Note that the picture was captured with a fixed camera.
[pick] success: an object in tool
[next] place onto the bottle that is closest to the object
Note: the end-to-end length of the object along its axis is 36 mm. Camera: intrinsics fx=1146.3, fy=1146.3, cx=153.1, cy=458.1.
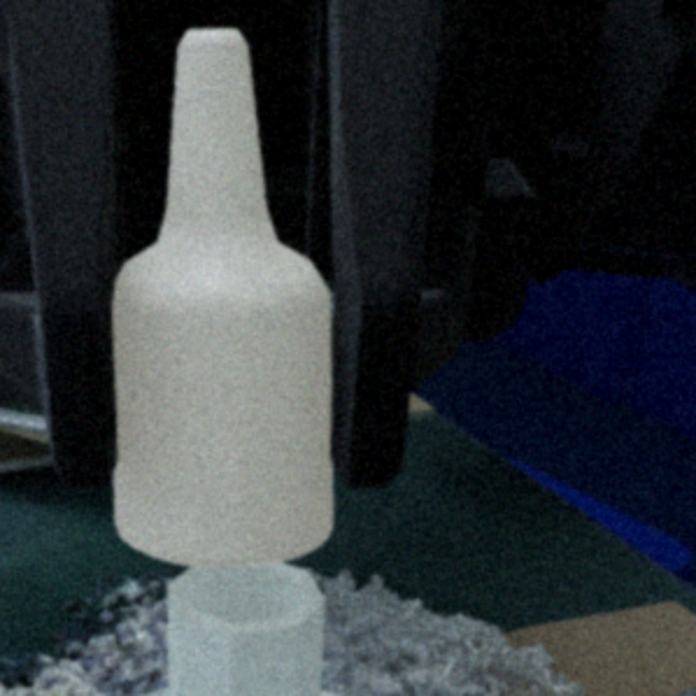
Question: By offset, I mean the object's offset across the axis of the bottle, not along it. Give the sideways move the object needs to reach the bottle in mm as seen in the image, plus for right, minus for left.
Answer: +1.7 mm
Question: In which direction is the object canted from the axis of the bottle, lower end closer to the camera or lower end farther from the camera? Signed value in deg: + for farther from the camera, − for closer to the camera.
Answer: -2
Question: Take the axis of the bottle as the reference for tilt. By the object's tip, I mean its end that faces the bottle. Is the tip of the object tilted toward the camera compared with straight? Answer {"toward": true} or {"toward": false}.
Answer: {"toward": true}
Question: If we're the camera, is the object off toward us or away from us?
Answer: toward us
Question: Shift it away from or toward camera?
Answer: Away
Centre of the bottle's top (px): [244, 591]
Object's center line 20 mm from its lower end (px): [224, 267]
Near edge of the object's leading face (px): [222, 568]
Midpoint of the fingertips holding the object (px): [228, 400]
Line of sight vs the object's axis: 66°
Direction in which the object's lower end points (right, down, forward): [0.02, 0.93, 0.36]
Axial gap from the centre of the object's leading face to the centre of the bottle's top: 7.5 mm
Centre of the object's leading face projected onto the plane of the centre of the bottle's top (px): [224, 602]
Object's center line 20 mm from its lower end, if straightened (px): [220, 269]
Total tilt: 2°
